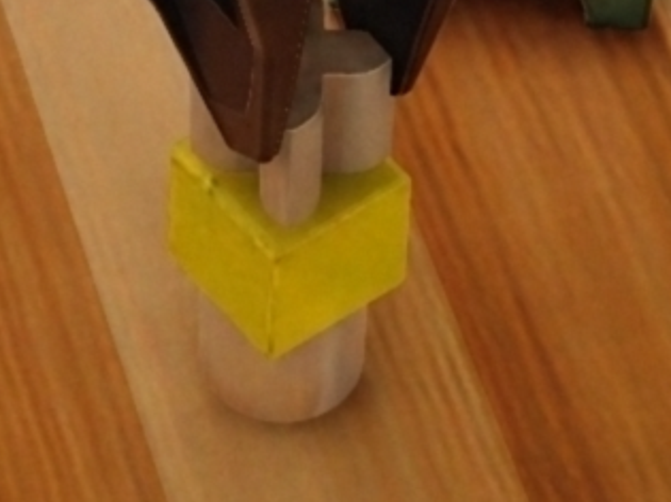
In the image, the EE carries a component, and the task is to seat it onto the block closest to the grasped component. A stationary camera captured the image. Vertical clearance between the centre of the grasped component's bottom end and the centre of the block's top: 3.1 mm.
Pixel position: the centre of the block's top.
(290, 159)

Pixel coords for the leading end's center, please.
(290, 150)

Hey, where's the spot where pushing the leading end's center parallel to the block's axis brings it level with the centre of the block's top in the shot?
(290, 162)

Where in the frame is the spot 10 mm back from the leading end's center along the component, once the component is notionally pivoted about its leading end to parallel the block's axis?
(292, 111)

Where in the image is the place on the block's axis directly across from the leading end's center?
(291, 148)

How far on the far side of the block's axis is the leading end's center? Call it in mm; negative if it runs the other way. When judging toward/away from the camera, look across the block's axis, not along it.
-0.6

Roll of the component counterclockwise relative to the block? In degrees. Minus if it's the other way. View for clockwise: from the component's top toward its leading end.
7.0

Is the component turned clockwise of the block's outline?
No.

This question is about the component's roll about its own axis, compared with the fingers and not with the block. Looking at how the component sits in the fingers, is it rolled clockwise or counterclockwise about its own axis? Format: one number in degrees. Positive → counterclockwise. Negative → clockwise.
10.6
